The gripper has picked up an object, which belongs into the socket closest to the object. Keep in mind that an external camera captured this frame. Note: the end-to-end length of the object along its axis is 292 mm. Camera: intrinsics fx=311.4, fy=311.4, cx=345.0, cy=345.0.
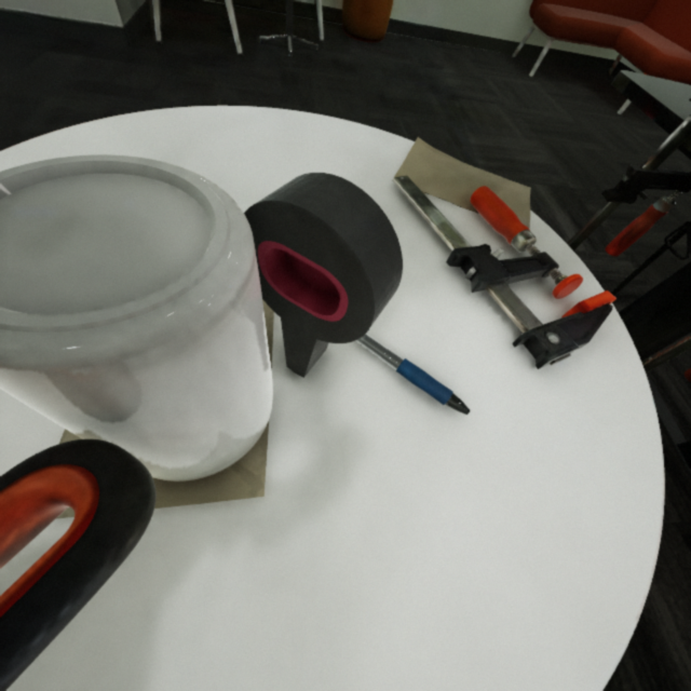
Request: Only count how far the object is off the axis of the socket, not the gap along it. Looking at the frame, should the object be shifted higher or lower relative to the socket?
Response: Higher

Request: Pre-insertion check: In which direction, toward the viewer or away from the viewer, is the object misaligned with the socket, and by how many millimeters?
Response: Away from the viewer, 1.5 mm

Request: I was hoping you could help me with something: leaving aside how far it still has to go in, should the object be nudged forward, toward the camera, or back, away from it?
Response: forward
